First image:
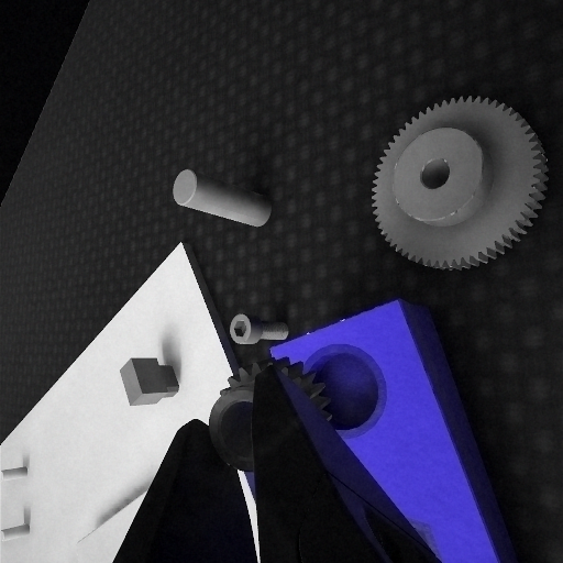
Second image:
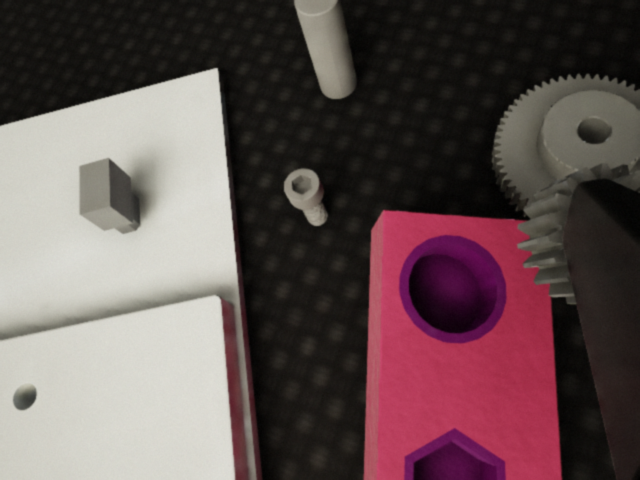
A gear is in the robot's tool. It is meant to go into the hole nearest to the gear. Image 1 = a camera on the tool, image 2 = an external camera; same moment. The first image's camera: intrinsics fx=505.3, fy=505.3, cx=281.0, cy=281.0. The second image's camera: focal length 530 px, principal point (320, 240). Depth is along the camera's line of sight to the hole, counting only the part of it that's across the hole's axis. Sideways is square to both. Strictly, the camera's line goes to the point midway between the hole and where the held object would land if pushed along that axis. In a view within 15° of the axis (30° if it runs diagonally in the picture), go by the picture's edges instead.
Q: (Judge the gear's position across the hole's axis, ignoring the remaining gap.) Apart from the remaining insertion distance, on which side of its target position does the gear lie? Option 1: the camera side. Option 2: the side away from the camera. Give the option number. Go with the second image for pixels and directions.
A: 2
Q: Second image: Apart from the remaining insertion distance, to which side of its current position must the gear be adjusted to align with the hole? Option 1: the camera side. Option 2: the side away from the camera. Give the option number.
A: 1
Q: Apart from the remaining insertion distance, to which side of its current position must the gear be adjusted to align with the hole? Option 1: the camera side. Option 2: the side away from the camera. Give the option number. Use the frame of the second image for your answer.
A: 1
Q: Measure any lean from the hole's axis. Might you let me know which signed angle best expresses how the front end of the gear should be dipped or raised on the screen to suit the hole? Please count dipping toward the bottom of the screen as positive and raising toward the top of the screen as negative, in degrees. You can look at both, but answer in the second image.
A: +7°
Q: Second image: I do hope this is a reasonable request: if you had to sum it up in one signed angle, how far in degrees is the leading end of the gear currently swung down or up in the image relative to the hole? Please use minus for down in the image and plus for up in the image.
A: +7°
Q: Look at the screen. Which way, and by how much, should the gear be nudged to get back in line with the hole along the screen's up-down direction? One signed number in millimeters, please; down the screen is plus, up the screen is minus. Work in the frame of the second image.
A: -3.1 mm
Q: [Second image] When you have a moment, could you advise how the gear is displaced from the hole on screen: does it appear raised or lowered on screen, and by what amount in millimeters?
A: Lowered, 3.1 mm
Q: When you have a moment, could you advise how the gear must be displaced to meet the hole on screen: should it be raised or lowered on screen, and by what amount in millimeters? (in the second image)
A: Raised, 3.1 mm
